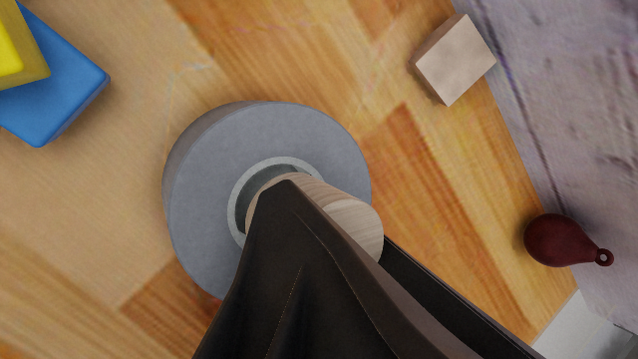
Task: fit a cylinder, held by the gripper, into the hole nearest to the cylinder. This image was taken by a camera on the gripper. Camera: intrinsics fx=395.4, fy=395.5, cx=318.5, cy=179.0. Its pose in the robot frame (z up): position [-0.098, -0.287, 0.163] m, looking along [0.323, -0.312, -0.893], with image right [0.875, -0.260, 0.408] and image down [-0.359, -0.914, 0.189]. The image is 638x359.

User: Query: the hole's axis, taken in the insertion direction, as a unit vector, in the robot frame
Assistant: [0.00, 0.00, -1.00]
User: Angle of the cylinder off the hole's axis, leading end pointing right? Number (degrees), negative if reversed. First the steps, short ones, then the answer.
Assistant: Leading end at (289, 217)
10 mm back along its center line: (304, 228)
If it were straight, that would be at (300, 226)
The difference has a component of 4.4 px right
At about 3.1 px/mm, that's 4.4 / 3.1 = 1.4 mm
Its rear end leans asin(1.4 / 10) = 8° that way, so its leading end points left
So: -8
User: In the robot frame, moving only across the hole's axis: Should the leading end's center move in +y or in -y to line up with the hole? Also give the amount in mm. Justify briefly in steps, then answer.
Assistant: Move right ≈ 0.4 mm, along [0.96, -0.28, 0.00]
Move down in the image ≈ -0.1 mm, along [-0.28, -0.96, 0.00]
y: 0.4 × -0.28 + -0.1 × -0.96 = 0.0 mm
So: 0.0 mm
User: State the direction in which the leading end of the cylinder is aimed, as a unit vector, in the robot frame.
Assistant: [-0.11, 0.12, -0.99]
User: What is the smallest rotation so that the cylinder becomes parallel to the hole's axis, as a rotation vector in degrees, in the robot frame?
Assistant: [-7, -6, 0]
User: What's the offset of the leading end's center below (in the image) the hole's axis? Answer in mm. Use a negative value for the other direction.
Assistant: 0.1
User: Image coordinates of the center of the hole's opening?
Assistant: (281, 209)
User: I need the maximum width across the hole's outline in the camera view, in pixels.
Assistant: 94 px
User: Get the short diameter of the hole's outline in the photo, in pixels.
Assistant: 85 px
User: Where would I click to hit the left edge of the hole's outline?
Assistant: (234, 215)
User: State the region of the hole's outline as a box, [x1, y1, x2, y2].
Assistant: [234, 164, 323, 254]
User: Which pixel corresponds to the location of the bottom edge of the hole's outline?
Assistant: (282, 253)
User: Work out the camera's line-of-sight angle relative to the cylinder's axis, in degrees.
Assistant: 35°
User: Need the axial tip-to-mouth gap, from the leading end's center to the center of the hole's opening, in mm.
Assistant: 9.2 mm
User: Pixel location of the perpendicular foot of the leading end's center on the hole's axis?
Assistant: (290, 217)
